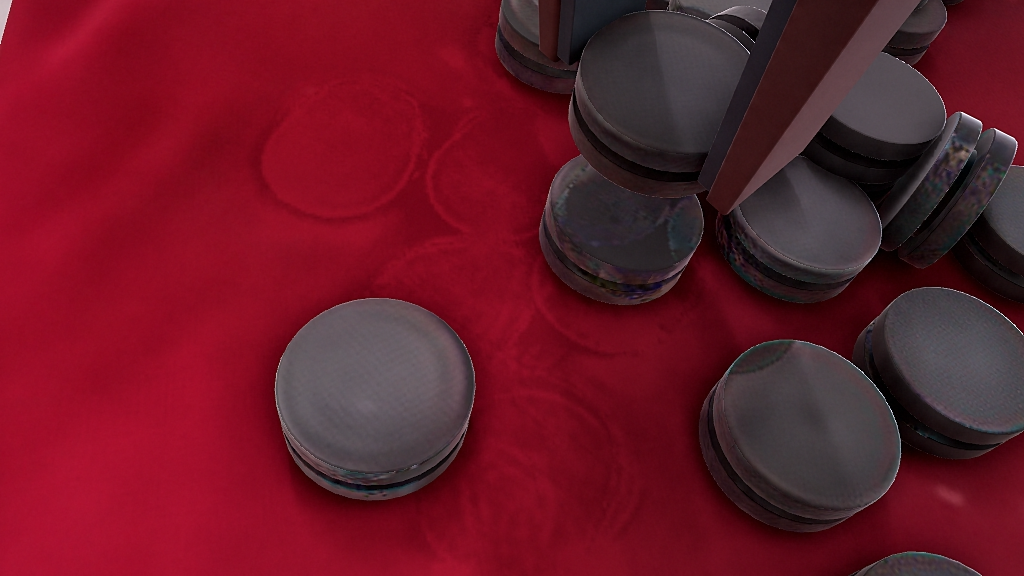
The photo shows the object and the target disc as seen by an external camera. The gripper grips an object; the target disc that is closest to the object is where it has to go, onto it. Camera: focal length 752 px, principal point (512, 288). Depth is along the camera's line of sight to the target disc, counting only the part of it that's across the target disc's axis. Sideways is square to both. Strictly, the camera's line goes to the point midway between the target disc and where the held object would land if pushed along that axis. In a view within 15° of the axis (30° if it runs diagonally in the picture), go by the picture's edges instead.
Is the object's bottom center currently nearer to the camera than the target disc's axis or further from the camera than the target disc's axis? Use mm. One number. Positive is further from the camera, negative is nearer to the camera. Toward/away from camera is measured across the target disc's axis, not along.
2.4
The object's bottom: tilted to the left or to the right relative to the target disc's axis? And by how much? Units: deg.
0 deg
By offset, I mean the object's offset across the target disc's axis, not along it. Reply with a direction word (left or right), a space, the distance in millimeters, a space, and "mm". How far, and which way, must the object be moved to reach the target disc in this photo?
right 1.1 mm
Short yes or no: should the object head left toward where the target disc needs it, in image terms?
No
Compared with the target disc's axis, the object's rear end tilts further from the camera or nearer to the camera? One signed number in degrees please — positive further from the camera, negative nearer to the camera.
-8
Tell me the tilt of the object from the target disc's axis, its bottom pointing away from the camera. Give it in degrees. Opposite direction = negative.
8
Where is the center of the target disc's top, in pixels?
(627, 205)
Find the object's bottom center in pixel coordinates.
(654, 125)
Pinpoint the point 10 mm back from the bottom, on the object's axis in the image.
(669, 89)
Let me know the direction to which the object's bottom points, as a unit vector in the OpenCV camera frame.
[-0.09, 0.46, 0.88]
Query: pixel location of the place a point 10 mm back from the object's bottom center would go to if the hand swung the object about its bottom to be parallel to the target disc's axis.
(671, 84)
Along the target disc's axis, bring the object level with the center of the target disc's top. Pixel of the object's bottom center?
(625, 196)
